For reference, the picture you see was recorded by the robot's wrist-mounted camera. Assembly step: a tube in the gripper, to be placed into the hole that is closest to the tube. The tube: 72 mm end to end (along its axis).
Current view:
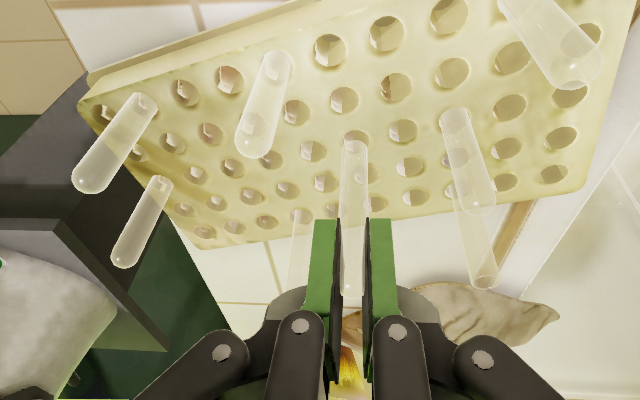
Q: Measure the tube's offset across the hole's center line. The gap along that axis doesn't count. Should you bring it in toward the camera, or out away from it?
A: In toward the camera
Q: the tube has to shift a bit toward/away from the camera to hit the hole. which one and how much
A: toward, 1.9 mm
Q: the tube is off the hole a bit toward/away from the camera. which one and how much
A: away, 1.9 mm
